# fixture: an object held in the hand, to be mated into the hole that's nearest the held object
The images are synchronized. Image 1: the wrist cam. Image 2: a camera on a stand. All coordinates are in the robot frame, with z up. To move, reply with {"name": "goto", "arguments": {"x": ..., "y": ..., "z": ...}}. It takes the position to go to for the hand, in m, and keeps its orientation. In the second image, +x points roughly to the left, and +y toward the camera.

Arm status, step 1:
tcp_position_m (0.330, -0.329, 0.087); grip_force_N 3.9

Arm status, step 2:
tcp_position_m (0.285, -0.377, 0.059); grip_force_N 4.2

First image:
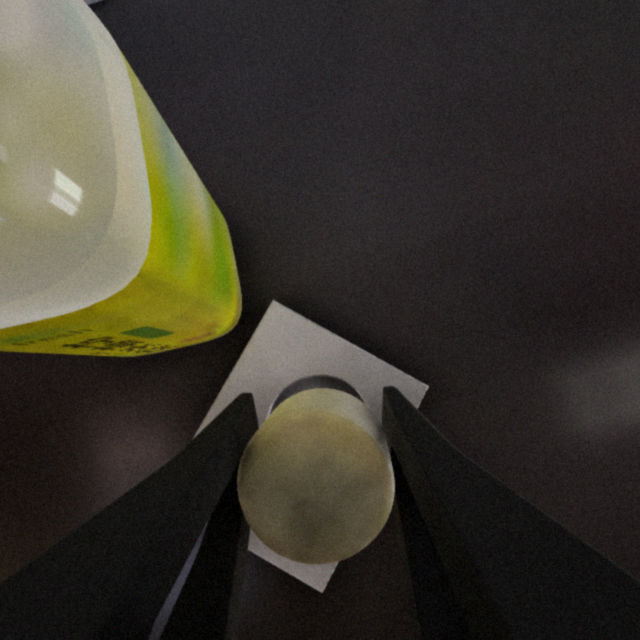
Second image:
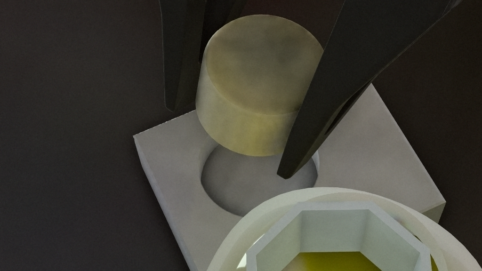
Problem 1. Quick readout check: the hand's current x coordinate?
0.285 m
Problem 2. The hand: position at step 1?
(0.330, -0.329, 0.087)
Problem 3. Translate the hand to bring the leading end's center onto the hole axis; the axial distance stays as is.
{"name": "goto", "arguments": {"x": 0.285, "y": -0.377, "z": 0.059}}
